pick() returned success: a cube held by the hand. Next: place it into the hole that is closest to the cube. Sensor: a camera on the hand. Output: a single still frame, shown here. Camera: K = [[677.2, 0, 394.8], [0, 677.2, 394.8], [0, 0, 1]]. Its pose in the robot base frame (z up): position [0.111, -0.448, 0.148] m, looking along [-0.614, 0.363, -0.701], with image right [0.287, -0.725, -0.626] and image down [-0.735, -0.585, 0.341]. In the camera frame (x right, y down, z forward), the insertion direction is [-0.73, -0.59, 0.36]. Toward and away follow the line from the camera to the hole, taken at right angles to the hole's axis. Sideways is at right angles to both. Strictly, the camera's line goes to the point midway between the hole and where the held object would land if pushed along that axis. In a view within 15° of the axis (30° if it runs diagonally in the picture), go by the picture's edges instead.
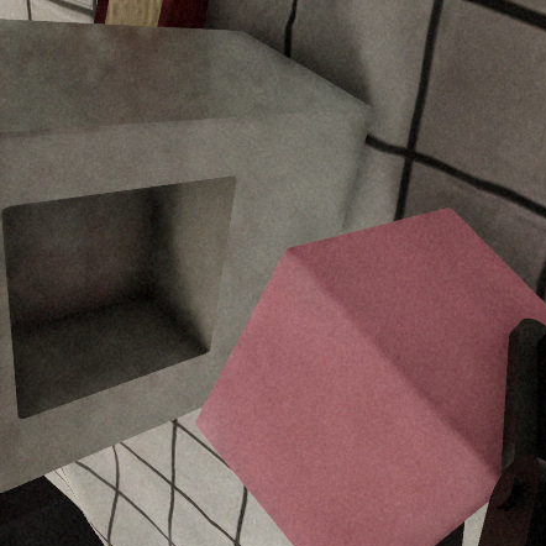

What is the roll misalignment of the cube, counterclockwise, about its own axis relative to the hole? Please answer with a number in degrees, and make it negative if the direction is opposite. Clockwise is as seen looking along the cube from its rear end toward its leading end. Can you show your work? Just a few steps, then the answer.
Across its leading end, its midline runs from (276, 383) to (380, 220)
Matched to the hole, that would run from (280, 382) to (377, 221)
So it's rolled about 2° clockwise
=> -2
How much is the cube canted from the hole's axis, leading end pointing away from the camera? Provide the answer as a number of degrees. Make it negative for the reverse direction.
-12
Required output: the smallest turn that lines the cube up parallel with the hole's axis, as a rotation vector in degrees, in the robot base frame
[-2, 0, 15]
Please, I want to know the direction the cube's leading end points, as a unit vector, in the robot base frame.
[0.25, 0.97, 0.04]
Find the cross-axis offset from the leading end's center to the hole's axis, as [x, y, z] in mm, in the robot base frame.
[-17.3, 0.0, 17.4]
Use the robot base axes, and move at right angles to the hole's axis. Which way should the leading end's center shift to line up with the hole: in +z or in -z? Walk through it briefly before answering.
Move down in the image ≈ 24.5 mm, along [-0.71, 0.00, 0.71]
Move away from the camera ≈ 0.0 mm, along [-0.71, 0.00, -0.71]
z: 24.5 × 0.71 + 0.0 × -0.71 = 17.4 mm
=> +z
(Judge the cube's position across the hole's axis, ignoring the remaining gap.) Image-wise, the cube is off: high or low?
High
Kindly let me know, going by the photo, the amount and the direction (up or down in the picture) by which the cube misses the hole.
Up, 24.5 mm
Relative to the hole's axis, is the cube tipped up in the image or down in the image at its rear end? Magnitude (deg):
down, 9°
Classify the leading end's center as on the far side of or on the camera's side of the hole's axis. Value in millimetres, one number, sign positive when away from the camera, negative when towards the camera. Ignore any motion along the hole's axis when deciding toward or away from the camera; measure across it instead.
0.0
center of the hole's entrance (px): (129, 296)
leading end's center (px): (322, 311)
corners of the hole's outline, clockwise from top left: (1, 207), (237, 174), (209, 352), (17, 421)
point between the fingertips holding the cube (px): (479, 441)
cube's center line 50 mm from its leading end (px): (484, 495)
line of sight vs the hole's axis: 47°
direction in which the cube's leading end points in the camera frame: [-0.65, -0.74, 0.17]
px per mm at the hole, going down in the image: 4.4
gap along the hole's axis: 40.7 mm
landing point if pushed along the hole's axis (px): (200, 215)
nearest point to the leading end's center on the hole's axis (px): (244, 401)
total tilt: 15°
